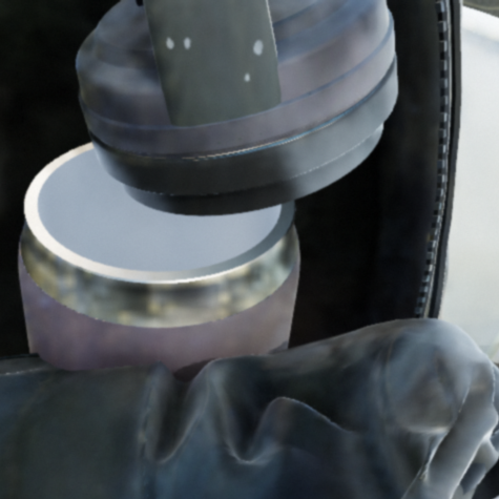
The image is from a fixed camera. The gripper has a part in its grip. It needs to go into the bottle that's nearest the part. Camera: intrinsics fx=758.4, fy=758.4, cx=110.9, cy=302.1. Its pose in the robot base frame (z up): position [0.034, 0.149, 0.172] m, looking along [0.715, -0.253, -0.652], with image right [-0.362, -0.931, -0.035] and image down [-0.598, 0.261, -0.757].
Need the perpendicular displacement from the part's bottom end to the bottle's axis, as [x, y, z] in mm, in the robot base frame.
[13.7, 18.7, 0.0]
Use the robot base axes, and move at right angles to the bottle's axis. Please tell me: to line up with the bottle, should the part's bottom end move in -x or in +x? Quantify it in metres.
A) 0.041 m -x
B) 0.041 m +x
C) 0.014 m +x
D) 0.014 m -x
C
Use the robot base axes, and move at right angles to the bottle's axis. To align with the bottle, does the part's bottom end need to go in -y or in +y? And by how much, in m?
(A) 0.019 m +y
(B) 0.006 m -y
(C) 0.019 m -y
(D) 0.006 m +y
A
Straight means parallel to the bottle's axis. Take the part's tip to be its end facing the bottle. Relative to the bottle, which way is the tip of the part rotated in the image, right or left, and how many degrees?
Right, 14 degrees
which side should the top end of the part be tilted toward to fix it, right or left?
right
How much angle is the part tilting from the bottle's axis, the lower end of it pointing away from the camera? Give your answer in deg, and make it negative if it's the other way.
-1
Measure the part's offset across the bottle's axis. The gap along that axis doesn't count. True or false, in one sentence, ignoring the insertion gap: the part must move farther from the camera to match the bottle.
True, it must move farther from the camera.
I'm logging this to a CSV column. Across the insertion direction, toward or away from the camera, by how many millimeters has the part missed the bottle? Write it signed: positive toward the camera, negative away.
3
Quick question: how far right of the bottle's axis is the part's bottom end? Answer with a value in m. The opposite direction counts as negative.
0.023
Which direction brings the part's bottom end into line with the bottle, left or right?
Left
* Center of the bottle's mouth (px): [158, 197]
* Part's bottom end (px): [244, 140]
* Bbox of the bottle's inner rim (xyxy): [37, 138, 280, 272]
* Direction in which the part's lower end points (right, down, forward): [0.27, 0.76, 0.59]
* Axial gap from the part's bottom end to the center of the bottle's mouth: 0.021 m
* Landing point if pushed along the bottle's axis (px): [238, 206]
